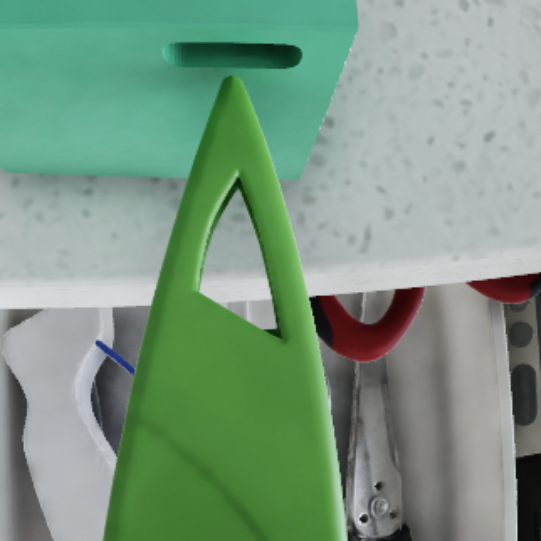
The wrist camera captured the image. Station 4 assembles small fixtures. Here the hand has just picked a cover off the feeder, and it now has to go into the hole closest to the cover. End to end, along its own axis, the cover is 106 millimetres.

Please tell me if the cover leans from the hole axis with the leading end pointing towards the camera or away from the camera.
away
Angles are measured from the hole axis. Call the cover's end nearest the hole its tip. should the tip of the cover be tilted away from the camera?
no
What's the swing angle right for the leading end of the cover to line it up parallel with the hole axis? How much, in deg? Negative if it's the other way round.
0
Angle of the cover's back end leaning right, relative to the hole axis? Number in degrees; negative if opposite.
0
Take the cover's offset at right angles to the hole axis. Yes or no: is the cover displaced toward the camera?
No
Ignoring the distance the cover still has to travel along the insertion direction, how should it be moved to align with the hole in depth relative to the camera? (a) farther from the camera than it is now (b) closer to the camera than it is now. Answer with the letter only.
b
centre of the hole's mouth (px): [232, 55]
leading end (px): [232, 84]
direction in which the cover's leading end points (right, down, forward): [0.06, -0.90, 0.44]
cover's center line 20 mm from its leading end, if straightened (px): [229, 252]
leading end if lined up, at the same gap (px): [232, 65]
